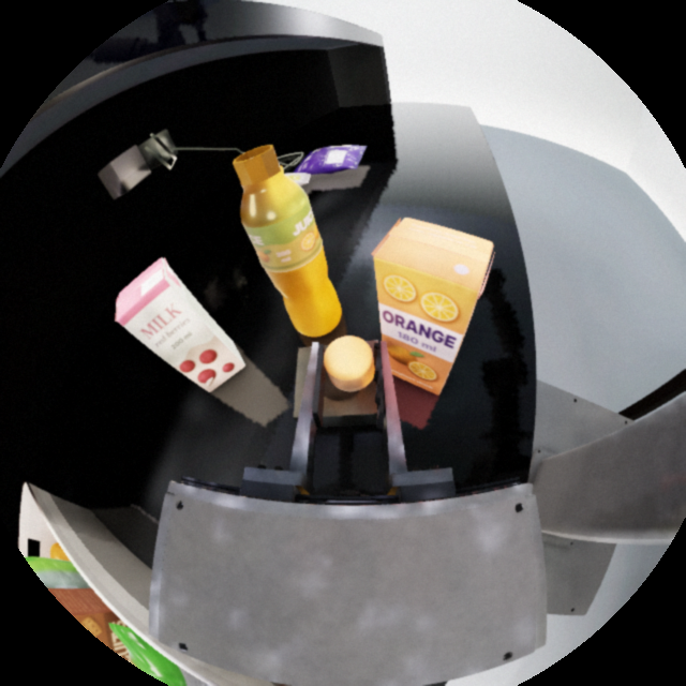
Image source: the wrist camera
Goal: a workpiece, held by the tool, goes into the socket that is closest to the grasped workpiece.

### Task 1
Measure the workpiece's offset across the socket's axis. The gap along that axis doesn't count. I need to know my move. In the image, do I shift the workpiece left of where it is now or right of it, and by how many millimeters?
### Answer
Left of it, 9.5 mm
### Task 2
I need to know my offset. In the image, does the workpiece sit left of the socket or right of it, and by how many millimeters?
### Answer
Right of it, 9.5 mm
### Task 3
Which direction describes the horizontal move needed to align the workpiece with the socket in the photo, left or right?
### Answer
Left
